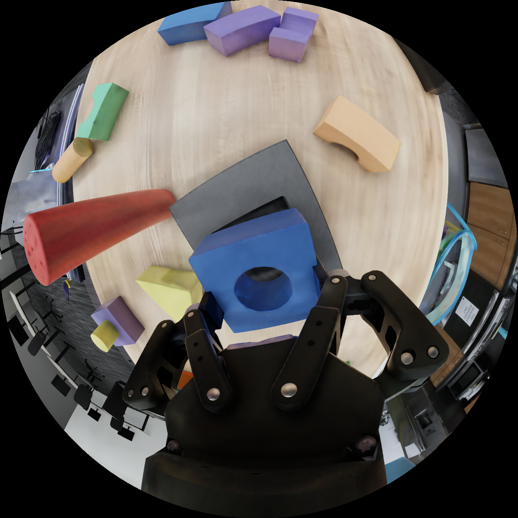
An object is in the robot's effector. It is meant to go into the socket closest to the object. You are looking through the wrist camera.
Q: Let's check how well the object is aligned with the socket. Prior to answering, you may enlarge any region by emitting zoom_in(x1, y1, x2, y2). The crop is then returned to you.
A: zoom_in(120, 160, 350, 390)
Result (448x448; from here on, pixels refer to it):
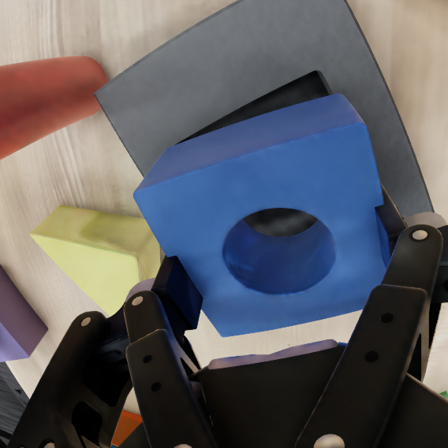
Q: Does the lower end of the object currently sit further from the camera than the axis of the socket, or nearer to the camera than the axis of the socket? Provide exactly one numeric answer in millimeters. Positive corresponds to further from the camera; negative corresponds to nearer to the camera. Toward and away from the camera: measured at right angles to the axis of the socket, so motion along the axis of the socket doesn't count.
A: 1.8
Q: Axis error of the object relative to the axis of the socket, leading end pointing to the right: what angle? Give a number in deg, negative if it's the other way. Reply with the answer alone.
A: 0
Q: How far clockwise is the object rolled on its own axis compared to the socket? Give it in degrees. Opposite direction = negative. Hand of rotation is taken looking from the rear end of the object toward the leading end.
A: 9
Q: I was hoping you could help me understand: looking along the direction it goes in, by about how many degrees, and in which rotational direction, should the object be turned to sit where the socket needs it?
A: 9° counterclockwise
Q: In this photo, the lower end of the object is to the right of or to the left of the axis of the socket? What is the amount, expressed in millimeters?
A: Left, 0.1 mm
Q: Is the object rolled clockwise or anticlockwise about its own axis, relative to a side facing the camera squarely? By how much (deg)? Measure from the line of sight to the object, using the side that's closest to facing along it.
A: Anticlockwise, 18°
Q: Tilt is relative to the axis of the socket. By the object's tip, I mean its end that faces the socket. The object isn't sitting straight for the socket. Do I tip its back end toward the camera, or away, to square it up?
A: Toward
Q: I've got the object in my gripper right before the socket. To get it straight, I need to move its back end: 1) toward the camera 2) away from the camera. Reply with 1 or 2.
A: 1
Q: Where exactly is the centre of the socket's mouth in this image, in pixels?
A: (279, 187)
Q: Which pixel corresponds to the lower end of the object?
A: (279, 199)
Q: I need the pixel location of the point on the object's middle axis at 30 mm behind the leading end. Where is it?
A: (279, 242)
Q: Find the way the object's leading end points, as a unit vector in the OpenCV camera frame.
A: [0.02, -0.49, 0.87]
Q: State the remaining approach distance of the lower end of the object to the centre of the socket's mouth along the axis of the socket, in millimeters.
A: 10.1 mm
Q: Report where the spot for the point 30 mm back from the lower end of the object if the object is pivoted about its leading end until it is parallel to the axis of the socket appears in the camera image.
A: (279, 233)
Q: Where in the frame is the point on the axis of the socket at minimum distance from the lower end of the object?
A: (279, 195)
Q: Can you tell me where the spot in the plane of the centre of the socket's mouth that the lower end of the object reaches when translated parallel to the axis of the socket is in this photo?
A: (279, 191)
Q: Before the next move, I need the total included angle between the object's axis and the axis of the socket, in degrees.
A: 7°
